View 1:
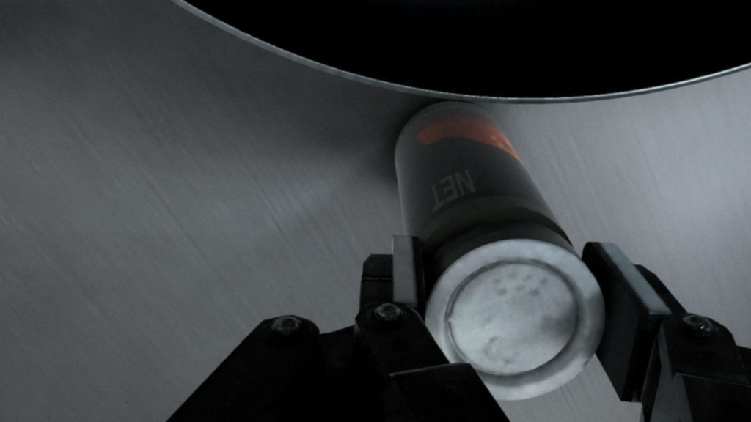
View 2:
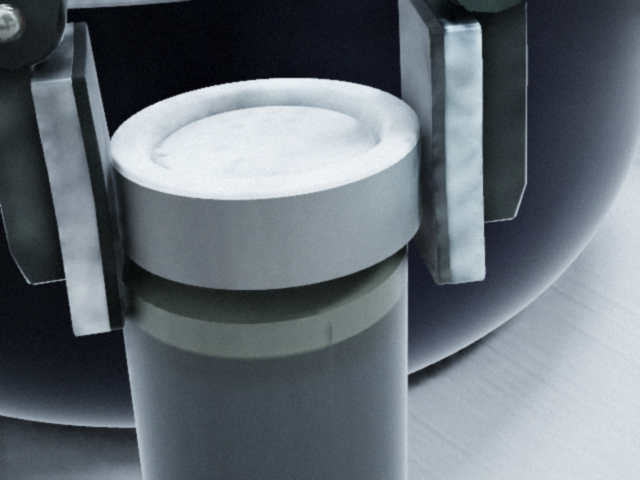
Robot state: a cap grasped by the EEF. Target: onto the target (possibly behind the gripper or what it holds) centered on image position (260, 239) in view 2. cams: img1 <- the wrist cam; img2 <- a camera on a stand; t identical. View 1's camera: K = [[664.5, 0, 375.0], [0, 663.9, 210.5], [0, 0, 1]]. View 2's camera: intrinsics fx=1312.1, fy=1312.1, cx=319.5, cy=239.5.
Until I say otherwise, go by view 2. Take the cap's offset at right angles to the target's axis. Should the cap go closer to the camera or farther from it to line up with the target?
Farther

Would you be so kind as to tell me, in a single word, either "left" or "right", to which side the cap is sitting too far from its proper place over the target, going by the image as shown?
right

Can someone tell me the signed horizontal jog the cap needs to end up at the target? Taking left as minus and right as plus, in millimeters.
-1.6 mm

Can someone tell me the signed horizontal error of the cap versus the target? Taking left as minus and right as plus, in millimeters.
+1.6 mm

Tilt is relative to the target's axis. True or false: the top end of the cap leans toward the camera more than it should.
False
